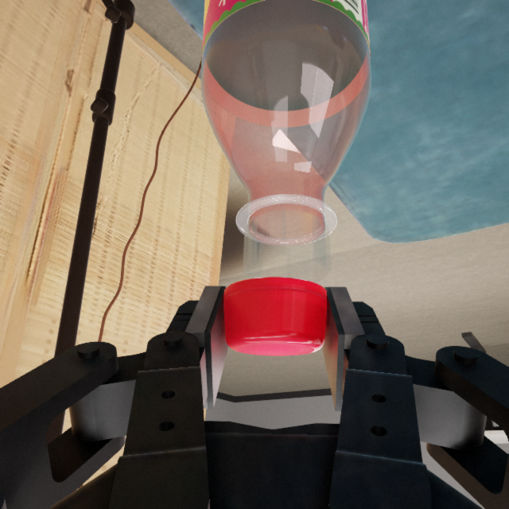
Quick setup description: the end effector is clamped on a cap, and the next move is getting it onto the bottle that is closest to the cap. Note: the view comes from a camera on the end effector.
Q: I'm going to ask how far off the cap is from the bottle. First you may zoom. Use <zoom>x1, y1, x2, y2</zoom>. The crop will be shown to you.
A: <zoom>200, 230, 370, 400</zoom>
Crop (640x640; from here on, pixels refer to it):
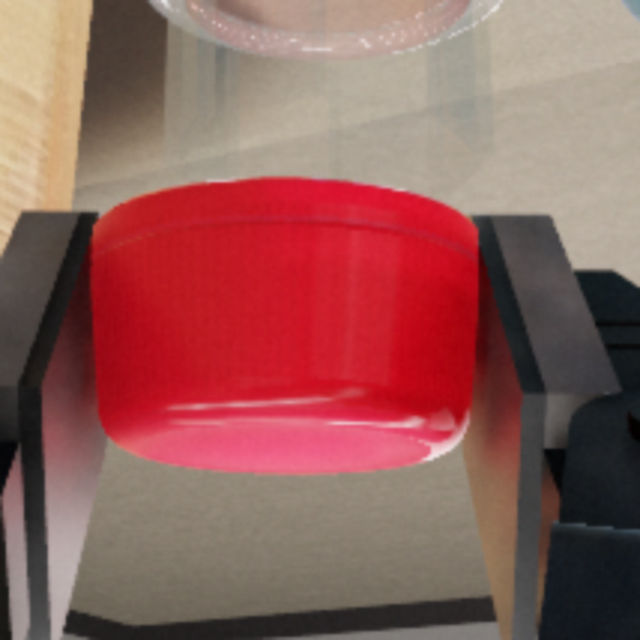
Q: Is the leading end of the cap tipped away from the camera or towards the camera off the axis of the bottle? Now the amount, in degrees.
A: towards, 4.9°
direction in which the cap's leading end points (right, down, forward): [0.02, -0.94, 0.35]
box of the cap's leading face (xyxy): [92, 175, 478, 282]
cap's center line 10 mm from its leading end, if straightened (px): (284, 350)
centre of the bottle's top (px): (327, 159)
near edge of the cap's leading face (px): (281, 174)
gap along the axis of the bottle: 3.7 mm
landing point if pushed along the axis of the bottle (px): (284, 191)
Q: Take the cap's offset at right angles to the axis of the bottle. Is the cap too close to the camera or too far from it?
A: Too far
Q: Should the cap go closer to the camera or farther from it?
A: Closer
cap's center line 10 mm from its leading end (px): (283, 353)
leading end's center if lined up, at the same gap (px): (328, 202)
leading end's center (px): (284, 233)
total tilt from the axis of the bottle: 4.9°
